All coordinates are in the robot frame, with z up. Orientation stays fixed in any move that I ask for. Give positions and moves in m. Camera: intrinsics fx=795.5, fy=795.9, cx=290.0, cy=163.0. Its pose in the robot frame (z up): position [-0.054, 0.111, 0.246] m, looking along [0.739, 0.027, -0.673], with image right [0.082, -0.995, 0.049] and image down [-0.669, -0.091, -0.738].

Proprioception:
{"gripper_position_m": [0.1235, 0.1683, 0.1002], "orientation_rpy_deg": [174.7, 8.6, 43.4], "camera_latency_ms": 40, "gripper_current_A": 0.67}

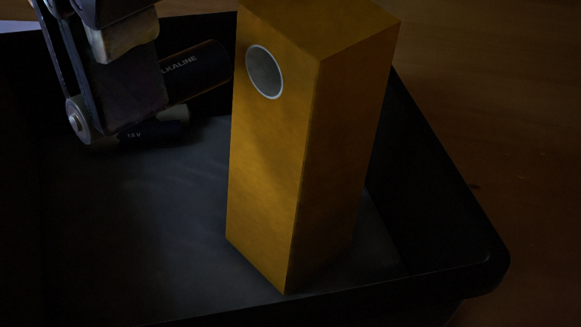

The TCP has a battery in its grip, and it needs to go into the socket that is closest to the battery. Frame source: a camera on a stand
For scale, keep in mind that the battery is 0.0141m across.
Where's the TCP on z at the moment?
0.1002 m
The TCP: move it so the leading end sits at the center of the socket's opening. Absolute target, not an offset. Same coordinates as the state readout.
[0.1218, 0.1543, 0.0984]
